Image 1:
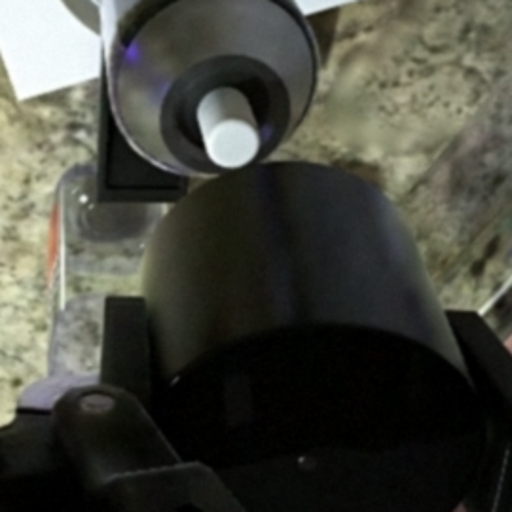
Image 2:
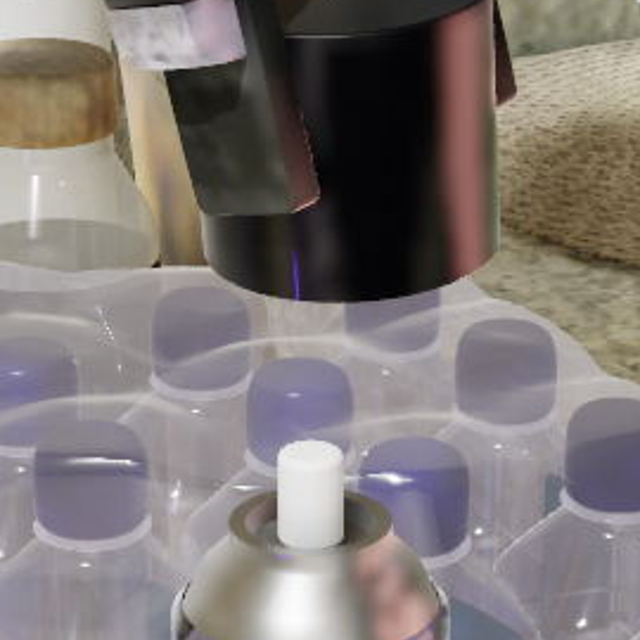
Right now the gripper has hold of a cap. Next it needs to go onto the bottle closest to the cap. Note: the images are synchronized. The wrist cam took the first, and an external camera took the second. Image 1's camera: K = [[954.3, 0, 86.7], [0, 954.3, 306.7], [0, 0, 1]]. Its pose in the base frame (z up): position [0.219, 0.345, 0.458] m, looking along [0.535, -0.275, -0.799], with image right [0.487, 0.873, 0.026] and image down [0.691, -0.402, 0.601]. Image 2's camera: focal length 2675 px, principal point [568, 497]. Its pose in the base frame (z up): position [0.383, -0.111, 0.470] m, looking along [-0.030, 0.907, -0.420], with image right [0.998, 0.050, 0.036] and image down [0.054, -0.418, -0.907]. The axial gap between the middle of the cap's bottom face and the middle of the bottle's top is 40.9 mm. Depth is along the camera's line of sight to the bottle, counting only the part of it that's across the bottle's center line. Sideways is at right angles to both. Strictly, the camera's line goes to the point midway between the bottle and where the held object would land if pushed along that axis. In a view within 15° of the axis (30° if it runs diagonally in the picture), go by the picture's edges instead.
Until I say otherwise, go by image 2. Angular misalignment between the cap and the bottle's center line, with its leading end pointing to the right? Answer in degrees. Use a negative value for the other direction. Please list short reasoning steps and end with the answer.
Leading end at [352, 242]
30 mm back along its center line: [342, 78]
If it were straight, that would be at [353, 74]
The difference has a component of 10.3 px to the left
At about 5.93 px/mm, that's 10.3 / 5.93 = 1.7 mm
Its rear end leans asin(1.7 / 30) = 3° that way, so its leading end points to the right
Answer: 3
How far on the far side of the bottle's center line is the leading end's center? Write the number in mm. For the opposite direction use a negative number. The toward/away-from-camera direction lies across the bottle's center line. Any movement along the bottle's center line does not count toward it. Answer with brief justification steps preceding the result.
Image 2: leading end at [352, 242], bottle at [310, 451]
Image 1: leading end at [276, 283], bottle at [233, 145]
Let g be the gap along the axis, d the offset away from image 2's camera, and s the offset to the right in image 2
s ≈ 7.5 mm
In image 2 it looks 36.4 mm out along the axis: 0.91 g + 0.41 d = 36.4
In image 1 it looks -0.3 mm across the axis (right is positive): 0.96 d + 0.27 s = -0.3
Solving: g = 41.1 mm, d = -2.4 mm
Answer: -2.4
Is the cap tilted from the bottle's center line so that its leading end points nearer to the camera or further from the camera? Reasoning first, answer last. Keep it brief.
If it were straight, the cap would be seen about 71° from end-on
It's seen about 67° from end-on
Its rear end leans 71 - 67 = 4° nearer to the camera, so its leading end points further from the camera
Answer: further
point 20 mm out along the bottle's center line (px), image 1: [248, 192]
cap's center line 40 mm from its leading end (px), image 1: [302, 432]
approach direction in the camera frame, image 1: [-0.03, -0.60, 0.80]
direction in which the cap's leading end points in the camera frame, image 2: [0.02, 0.88, 0.48]
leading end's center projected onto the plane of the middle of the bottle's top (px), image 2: [352, 456]
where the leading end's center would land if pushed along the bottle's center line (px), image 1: [242, 176]
